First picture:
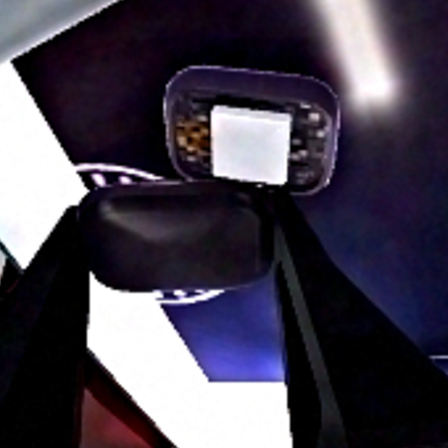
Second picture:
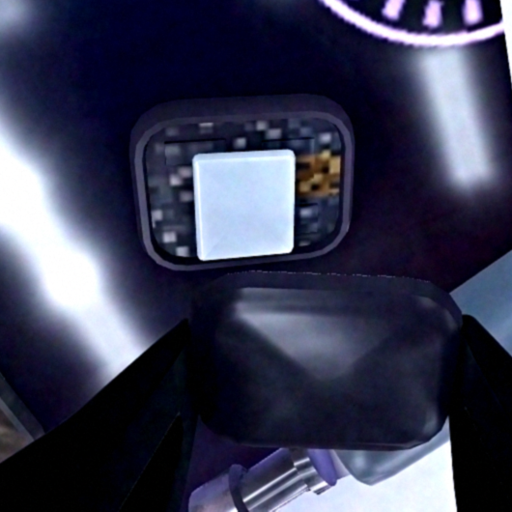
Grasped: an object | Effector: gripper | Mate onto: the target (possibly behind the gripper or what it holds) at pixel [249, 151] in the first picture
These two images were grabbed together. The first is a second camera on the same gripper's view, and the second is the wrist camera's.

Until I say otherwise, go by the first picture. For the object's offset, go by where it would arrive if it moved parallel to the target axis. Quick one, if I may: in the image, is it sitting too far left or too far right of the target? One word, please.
left

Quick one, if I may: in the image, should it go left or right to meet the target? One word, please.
right

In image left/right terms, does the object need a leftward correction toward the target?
No

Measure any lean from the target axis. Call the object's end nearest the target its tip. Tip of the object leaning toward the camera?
No

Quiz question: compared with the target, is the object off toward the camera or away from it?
Toward it

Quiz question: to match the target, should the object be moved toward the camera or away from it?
Away from it

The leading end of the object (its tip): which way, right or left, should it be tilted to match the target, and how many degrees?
Right, 13°

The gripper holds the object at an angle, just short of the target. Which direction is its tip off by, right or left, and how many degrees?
Left, 13 degrees

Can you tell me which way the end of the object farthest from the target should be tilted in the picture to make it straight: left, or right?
Left
